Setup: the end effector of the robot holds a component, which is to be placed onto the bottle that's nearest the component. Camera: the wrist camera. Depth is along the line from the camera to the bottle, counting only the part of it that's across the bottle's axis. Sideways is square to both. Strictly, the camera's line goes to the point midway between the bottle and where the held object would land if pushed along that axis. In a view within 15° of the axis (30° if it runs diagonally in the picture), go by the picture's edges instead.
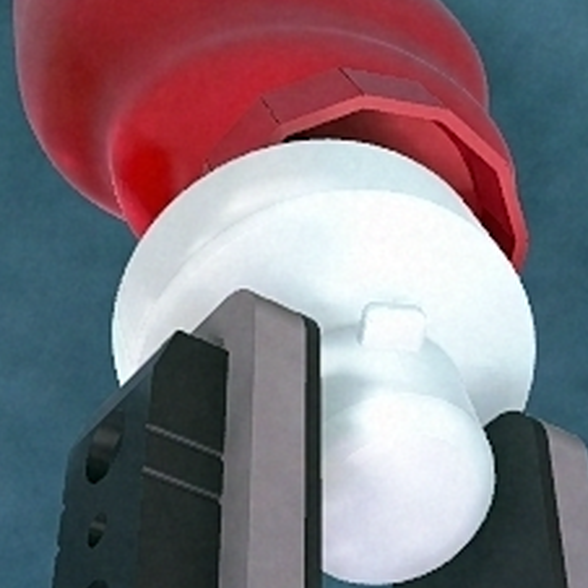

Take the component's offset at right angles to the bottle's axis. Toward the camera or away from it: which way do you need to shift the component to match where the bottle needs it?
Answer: Toward

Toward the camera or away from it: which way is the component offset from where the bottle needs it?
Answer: Away

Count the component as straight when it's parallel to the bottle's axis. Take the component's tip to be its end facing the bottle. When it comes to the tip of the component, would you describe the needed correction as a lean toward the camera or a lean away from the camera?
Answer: Away

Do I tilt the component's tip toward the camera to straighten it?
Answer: No.

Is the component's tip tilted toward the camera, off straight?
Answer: Yes.

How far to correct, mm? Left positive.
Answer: -9 mm
